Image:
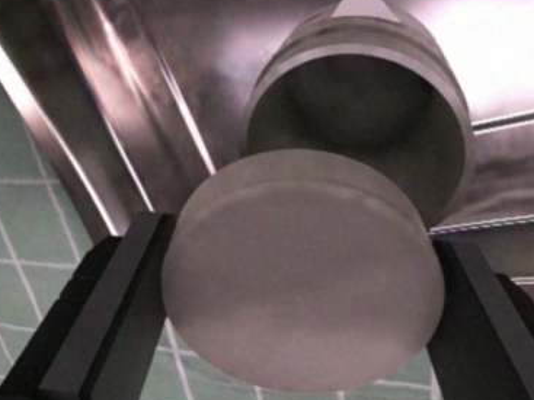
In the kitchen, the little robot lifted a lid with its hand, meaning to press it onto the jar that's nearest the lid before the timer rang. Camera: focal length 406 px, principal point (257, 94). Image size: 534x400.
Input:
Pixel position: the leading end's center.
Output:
(297, 257)
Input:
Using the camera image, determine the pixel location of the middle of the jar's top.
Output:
(348, 155)
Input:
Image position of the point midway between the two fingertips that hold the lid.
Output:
(297, 272)
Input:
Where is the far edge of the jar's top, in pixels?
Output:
(330, 244)
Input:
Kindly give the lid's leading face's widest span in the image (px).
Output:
252 px
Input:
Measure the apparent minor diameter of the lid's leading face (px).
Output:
195 px
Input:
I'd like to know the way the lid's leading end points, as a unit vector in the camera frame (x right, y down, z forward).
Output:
[0.08, -0.37, 0.92]
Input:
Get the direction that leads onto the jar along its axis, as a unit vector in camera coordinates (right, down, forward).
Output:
[0.26, -0.37, 0.89]
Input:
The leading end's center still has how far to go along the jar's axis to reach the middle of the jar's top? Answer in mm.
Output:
5.7 mm
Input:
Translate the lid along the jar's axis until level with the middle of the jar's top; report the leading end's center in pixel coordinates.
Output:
(301, 239)
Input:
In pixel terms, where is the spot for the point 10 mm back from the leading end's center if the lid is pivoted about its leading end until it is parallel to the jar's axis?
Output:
(288, 295)
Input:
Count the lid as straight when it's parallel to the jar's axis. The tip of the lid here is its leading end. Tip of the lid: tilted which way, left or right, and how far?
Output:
10° to the left
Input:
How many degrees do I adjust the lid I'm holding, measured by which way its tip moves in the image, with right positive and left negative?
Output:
10°
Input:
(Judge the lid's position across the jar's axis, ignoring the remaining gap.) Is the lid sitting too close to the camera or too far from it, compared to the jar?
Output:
Too far
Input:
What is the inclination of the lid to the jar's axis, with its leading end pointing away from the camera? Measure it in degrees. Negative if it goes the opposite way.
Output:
1
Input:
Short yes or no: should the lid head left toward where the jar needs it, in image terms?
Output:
No
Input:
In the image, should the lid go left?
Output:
No
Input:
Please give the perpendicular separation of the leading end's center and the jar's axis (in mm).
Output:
24.5 mm
